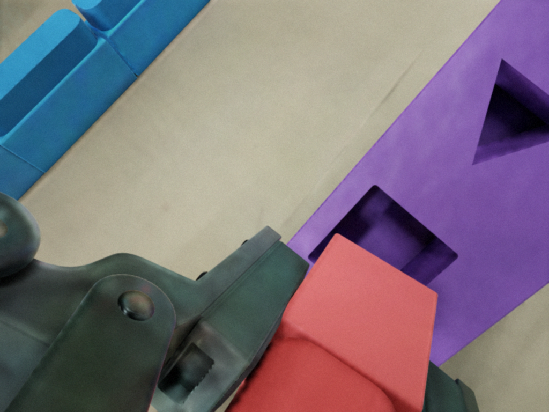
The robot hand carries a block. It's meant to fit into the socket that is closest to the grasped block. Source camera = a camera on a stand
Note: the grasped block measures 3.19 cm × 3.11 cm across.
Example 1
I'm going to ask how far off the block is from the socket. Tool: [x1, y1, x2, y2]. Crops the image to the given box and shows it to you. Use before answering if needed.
[210, 80, 540, 410]
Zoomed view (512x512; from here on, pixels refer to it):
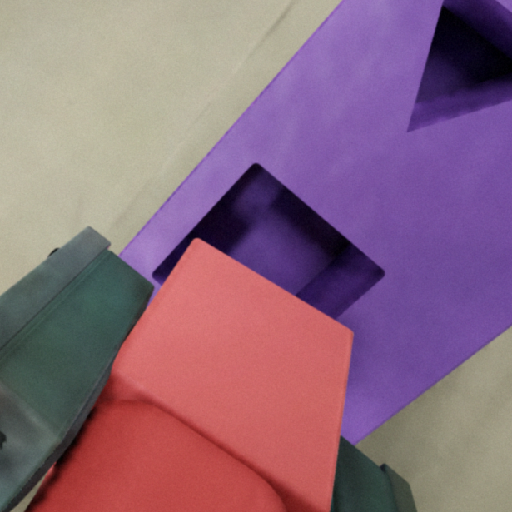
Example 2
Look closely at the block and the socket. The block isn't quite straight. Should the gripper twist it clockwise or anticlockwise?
clockwise
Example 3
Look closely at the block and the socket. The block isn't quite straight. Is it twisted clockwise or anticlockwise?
anticlockwise
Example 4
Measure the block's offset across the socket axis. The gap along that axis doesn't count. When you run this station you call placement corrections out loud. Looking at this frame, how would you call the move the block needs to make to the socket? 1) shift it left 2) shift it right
2
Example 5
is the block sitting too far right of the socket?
no
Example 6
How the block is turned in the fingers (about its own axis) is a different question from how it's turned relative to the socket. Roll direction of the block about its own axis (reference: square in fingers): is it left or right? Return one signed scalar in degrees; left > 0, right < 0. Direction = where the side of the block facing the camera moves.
8
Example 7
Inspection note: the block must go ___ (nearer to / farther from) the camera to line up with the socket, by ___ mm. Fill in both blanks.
Nearer to, 9.2 mm
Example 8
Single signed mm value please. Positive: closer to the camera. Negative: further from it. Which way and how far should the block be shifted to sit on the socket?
9.2
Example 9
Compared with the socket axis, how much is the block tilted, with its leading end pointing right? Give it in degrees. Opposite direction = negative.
5
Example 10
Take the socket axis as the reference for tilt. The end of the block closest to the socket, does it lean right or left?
It leans right.
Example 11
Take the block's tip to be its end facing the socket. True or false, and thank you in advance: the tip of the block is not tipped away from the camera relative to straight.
True
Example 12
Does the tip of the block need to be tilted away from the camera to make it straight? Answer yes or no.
yes
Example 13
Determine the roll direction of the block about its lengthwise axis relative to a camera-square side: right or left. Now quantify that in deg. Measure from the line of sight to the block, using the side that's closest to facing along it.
10 deg right
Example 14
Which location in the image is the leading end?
[231, 342]
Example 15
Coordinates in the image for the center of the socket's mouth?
[261, 274]
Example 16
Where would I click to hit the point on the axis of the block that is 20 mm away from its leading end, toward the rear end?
[201, 413]
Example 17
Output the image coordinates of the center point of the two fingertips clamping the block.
[206, 385]
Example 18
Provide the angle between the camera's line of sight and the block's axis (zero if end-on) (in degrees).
37
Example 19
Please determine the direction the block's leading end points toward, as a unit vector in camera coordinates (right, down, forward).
[0.42, -0.36, 0.83]
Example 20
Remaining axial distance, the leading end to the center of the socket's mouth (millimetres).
14.8 mm
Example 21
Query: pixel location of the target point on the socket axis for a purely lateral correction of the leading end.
[255, 302]
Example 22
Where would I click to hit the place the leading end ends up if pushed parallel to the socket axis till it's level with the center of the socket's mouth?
[239, 311]
